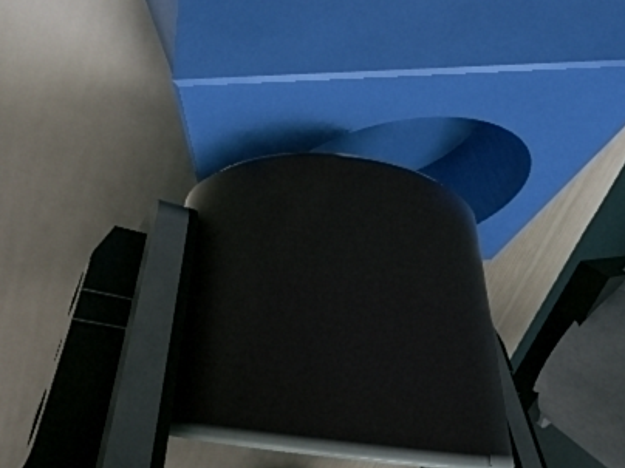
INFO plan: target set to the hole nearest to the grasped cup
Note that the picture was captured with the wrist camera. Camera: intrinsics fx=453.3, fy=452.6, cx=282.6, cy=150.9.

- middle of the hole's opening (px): (392, 202)
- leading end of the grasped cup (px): (325, 218)
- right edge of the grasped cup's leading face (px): (468, 217)
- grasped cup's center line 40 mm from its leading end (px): (313, 445)
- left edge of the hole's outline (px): (265, 225)
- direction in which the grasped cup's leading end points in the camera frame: [0.10, -0.85, 0.52]
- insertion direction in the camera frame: [-0.09, -0.81, 0.58]
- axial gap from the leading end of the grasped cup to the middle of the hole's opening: 7 mm
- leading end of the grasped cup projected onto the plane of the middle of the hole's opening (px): (320, 188)
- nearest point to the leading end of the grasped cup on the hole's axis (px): (399, 230)
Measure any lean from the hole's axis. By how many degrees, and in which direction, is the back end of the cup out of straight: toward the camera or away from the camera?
2°, away from the camera
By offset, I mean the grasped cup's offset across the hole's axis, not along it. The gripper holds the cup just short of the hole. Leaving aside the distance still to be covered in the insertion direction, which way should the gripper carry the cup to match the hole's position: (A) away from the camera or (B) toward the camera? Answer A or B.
A
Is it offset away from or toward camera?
Toward
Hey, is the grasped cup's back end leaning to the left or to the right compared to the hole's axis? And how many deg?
left, 11 degrees
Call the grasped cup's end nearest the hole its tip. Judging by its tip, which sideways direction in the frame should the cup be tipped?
Left
